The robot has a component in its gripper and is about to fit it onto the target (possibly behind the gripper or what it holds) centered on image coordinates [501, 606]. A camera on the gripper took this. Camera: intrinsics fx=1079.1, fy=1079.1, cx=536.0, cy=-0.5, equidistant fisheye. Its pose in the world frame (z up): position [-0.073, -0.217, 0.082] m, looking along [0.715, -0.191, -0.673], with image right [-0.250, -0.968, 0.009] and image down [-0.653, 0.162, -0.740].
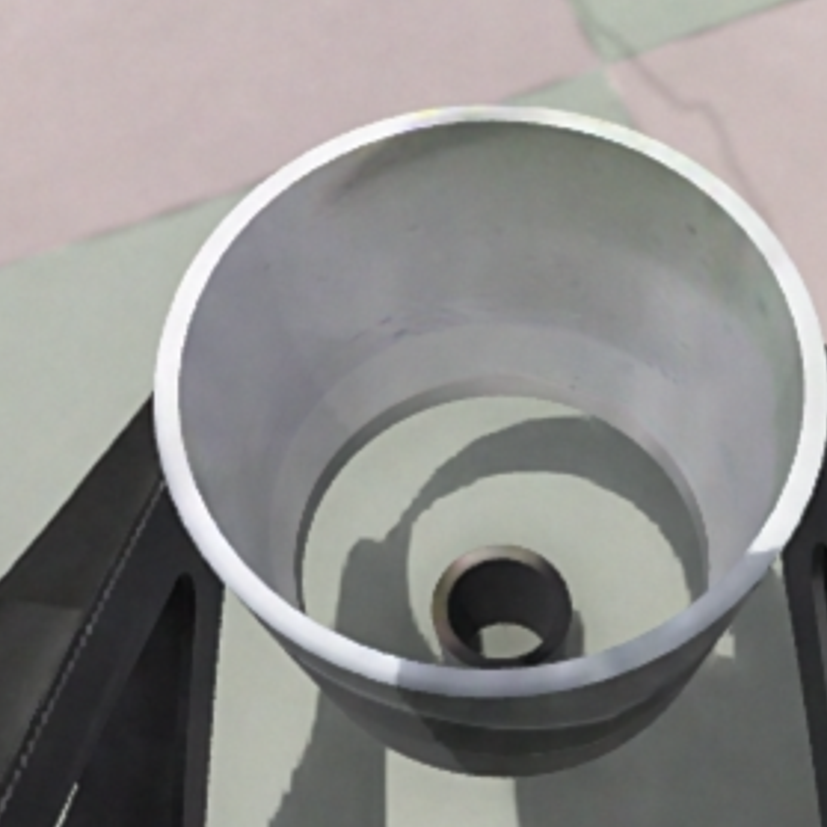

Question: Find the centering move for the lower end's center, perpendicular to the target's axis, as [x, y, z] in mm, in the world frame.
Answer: [-3.1, 1.0, 0.0]
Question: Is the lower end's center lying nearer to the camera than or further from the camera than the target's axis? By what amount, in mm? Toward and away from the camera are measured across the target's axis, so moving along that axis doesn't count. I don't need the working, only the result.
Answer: further, 3.2 mm
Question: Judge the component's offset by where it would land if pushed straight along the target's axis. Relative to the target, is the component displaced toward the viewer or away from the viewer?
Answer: Away from the viewer
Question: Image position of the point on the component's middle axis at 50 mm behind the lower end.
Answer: (491, 402)
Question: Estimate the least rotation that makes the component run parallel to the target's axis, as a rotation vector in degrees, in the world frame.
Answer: [0, 1, 0]
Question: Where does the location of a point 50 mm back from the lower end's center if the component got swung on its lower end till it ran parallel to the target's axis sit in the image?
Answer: (492, 396)
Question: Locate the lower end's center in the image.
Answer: (502, 570)
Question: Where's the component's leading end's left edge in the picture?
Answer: (287, 575)
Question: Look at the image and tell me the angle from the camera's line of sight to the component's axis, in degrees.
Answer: 17°
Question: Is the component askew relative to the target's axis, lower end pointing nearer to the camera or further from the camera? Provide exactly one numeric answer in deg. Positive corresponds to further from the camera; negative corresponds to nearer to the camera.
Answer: 1
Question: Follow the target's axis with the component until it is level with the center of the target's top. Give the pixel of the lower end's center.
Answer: (503, 583)
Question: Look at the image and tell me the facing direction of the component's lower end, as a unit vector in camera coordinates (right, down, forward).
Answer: [-0.01, 0.73, 0.68]
